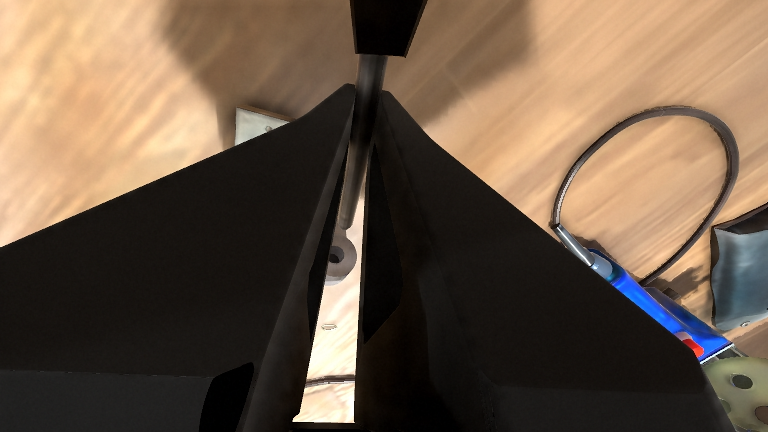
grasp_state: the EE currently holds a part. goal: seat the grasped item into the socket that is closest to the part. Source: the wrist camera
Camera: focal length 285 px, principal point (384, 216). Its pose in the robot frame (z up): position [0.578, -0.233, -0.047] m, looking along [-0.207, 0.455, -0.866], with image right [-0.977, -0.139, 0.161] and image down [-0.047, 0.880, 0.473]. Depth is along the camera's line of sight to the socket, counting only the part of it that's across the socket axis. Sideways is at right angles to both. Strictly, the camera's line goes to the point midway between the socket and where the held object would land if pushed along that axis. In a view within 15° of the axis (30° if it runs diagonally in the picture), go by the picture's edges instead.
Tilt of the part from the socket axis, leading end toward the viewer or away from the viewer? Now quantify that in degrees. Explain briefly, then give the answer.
Leading end at (344, 228)
50 mm back along its center line: (356, 148)
If it were straight, that would be at (380, 163)
The difference has a component of 2.0 px away from the viewer
At about 2.4 px/mm, that's 2.0 / 2.4 = 0.8 mm
Its back end leans asin(0.8 / 50) = 1° that way, so its leading end points toward the viewer
Final answer: toward, 1 degree
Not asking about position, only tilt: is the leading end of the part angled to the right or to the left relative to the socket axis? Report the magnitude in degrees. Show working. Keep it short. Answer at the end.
Leading end at (344, 228)
50 mm back along its center line: (356, 148)
If it were straight, that would be at (380, 163)
The difference has a component of 28.0 px to the left
At about 3.23 px/mm, that's 28.0 / 3.23 = 8.7 mm
Its back end leans asin(8.7 / 50) = 10° that way, so its leading end points to the right
Final answer: right, 10 degrees
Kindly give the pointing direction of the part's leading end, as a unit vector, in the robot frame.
[-0.01, 0.87, -0.49]
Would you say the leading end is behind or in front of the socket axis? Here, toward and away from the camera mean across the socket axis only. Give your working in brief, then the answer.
Leading end at (344, 228), socket at (335, 254)
Gap along the axis ≈ 13.2 mm
Pushed straight in, it lands at (338, 238)
Its miss has a component of 15.2 px away from the viewer
Scale that way ≈ 1.9 px/mm
Offset = 15.2 / 1.9 = 8.0 mm
Final answer: behind
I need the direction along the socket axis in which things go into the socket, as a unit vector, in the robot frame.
[0.14, 0.81, -0.57]
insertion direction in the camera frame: [-0.34, 0.44, 0.83]
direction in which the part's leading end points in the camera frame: [-0.19, 0.53, 0.83]
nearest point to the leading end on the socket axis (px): (341, 244)
